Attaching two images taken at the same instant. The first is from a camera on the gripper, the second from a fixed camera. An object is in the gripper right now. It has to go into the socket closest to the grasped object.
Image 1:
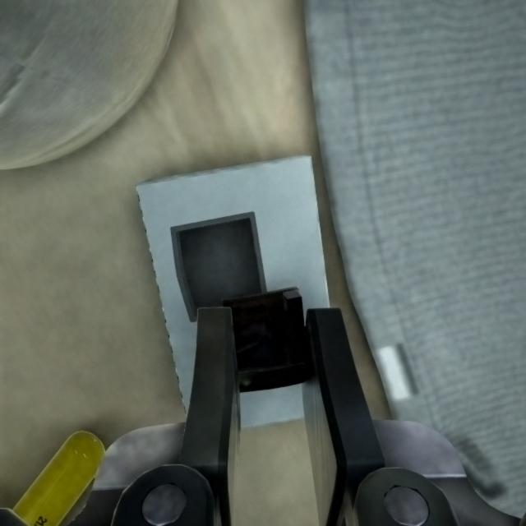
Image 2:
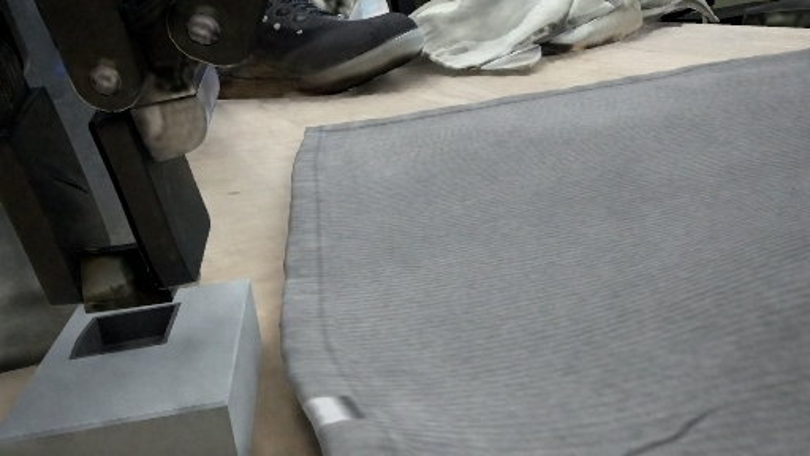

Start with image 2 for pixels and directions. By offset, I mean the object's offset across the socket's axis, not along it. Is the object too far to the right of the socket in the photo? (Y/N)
Y
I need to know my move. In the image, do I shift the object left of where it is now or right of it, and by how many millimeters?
Left of it, 4.2 mm
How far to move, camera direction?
15.2 mm away from the camera.
